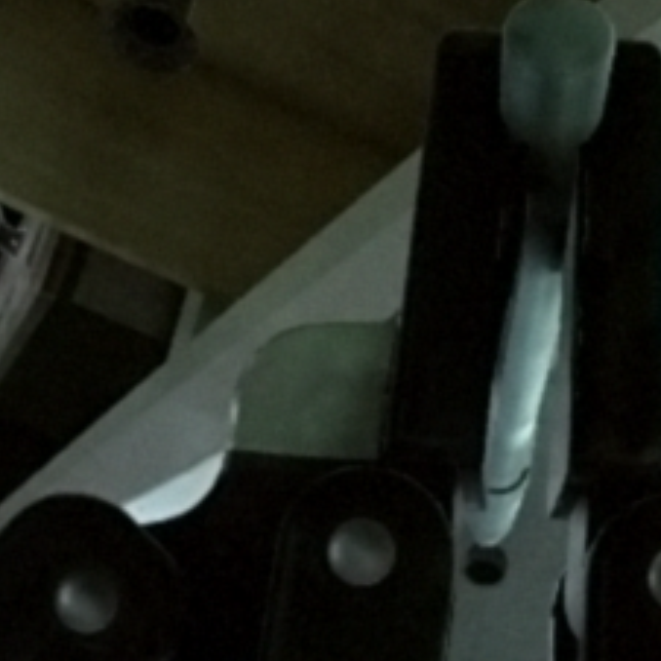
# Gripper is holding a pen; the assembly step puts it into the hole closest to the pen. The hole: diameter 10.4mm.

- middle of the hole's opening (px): (485, 563)
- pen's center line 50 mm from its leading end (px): (497, 465)
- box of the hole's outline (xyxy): [461, 542, 508, 586]
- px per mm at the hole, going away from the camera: 4.2
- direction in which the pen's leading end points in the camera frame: [0.00, 0.53, 0.85]
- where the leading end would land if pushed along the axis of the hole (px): (484, 551)
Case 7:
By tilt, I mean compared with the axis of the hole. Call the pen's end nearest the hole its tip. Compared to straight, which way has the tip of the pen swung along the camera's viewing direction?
Away from the camera
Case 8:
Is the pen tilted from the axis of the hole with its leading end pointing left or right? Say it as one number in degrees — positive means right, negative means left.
0
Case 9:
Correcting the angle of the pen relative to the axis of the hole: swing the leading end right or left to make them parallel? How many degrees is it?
0 deg
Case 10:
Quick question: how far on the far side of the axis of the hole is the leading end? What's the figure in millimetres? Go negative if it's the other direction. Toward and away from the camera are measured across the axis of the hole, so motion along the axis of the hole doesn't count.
2.8
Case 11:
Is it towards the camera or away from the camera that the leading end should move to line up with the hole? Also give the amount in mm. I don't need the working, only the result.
towards, 2.8 mm
